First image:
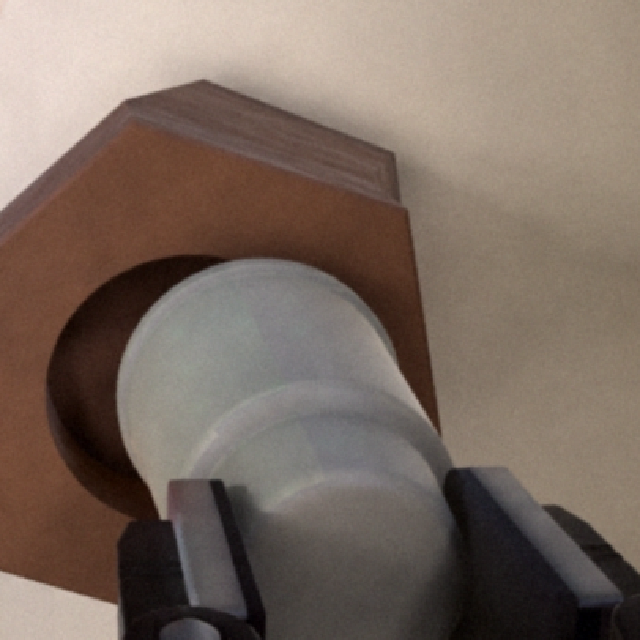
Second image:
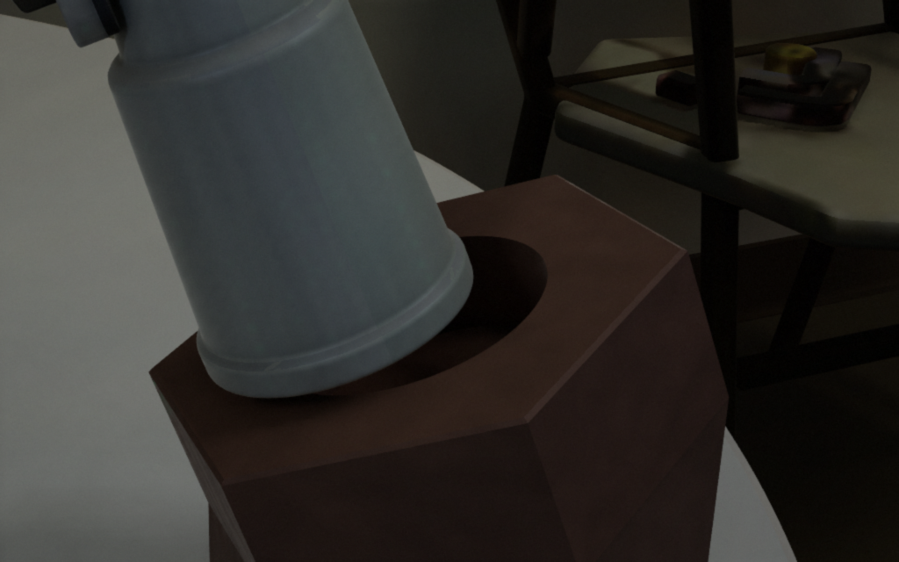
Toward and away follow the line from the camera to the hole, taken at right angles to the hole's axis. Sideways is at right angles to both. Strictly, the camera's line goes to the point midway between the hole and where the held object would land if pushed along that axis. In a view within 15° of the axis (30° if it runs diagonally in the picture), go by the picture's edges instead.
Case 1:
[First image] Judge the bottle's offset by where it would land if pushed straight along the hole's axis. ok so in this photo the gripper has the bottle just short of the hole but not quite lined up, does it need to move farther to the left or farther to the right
farther to the left
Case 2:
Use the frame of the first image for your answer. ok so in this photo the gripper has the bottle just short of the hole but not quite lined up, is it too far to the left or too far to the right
too far to the right
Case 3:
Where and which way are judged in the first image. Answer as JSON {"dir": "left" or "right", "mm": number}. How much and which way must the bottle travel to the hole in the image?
{"dir": "left", "mm": 10.5}
